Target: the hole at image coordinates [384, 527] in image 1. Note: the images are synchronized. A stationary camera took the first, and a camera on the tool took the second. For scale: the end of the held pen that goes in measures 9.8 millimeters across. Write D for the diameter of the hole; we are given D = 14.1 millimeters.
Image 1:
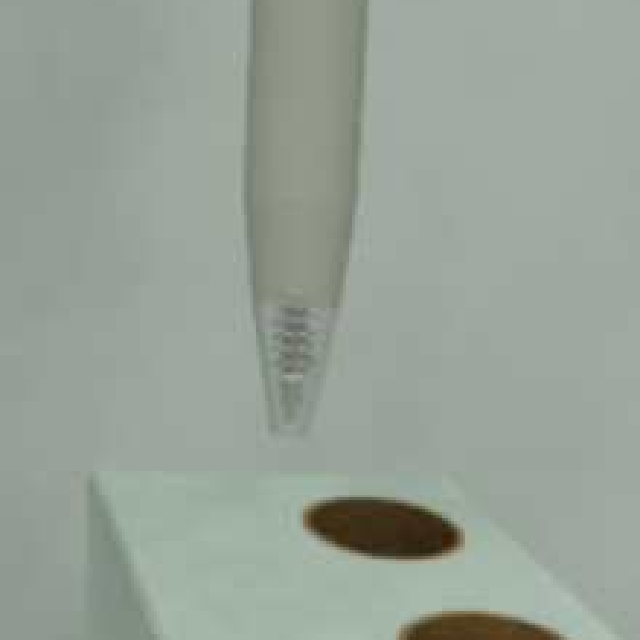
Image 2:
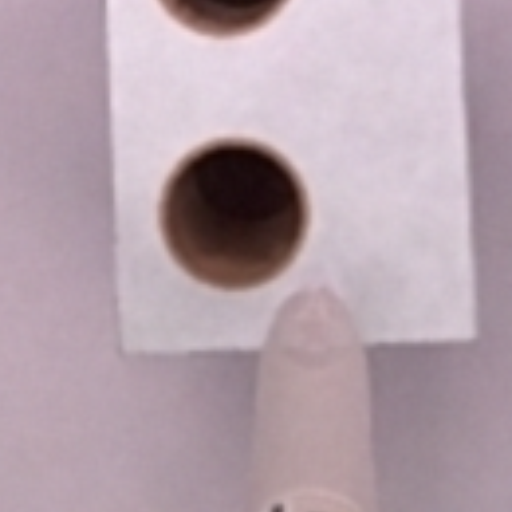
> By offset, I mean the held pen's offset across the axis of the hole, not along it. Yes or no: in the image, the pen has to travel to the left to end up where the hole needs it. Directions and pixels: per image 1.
No
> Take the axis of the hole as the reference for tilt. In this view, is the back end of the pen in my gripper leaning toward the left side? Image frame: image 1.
Yes
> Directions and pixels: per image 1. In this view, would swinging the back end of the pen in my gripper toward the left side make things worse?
Yes
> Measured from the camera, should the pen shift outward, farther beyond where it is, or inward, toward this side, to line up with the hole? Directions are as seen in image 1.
Inward
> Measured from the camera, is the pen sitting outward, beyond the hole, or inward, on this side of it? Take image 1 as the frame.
Outward
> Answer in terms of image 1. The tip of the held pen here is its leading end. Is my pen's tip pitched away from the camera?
No.
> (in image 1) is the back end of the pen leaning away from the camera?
yes
